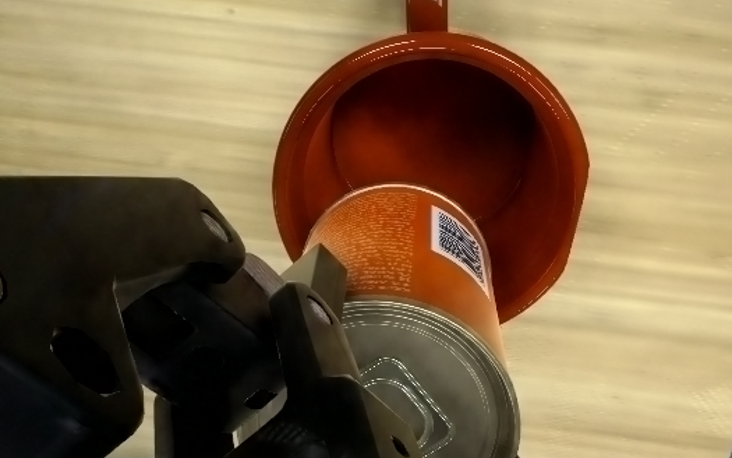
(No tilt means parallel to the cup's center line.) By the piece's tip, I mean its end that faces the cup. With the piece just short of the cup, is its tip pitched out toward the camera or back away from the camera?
Back away from the camera
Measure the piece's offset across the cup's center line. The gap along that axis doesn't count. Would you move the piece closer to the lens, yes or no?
Yes
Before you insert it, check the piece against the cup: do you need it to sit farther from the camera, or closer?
Closer
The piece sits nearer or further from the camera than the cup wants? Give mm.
Further, 17.6 mm.
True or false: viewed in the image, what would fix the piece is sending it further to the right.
True
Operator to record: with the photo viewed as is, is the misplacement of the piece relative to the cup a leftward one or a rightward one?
Leftward
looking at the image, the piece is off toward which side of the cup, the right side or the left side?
the left side
